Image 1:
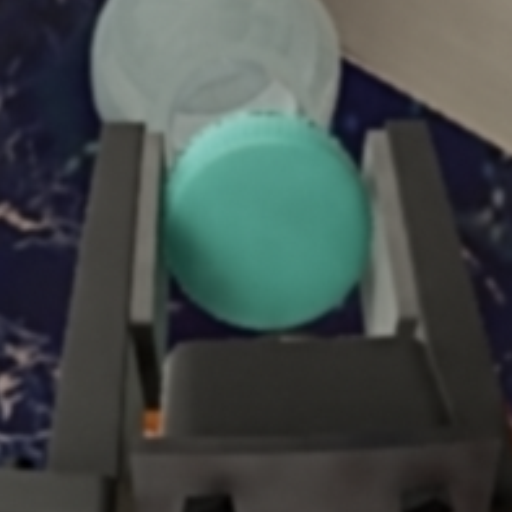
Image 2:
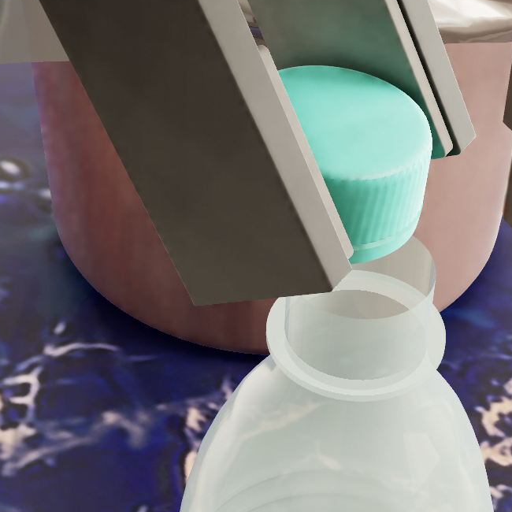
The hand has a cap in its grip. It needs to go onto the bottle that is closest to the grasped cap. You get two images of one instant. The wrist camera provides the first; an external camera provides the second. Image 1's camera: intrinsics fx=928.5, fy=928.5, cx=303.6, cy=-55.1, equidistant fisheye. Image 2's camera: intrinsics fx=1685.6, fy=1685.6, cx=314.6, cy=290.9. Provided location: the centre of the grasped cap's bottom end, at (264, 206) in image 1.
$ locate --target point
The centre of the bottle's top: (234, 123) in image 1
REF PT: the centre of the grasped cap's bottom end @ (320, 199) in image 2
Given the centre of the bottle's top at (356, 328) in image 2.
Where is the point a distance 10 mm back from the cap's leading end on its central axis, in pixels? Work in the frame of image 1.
(266, 223)
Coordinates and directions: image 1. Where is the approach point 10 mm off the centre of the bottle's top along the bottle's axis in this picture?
(239, 136)
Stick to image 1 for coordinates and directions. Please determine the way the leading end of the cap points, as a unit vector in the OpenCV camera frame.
[-0.09, 0.01, 1.00]
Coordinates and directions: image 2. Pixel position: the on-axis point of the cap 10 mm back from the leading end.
(329, 151)
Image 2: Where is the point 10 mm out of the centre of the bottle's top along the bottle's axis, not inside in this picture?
(360, 287)
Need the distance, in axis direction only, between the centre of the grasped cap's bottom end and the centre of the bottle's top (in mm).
28.0
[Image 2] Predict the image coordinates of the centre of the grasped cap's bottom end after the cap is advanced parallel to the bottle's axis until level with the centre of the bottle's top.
(312, 320)
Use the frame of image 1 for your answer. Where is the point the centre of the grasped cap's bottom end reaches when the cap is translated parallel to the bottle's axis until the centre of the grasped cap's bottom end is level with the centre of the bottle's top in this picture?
(247, 160)
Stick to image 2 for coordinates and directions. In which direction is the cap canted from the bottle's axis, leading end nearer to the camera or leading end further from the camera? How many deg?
2.1 degrees nearer
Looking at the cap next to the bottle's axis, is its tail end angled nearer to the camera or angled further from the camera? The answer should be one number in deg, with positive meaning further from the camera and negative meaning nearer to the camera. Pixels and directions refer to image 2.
2.1
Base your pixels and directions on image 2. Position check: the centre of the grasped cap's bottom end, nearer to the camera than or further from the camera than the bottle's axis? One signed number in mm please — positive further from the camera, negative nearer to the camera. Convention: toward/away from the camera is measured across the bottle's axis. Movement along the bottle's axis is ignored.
1.0
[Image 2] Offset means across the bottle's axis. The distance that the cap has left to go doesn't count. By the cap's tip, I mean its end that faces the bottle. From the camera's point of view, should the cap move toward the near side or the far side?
Toward the near side.
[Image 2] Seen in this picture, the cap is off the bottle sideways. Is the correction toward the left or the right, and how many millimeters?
Toward the right, 7.9 mm
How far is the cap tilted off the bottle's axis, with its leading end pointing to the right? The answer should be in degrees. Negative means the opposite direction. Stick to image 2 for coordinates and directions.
-5.0
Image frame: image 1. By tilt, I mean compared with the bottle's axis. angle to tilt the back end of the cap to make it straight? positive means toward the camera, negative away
-4.7°
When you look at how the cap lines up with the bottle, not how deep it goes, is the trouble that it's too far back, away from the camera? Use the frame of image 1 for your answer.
Yes
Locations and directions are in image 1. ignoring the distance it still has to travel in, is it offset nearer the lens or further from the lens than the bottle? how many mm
further from the lens, 7.9 mm
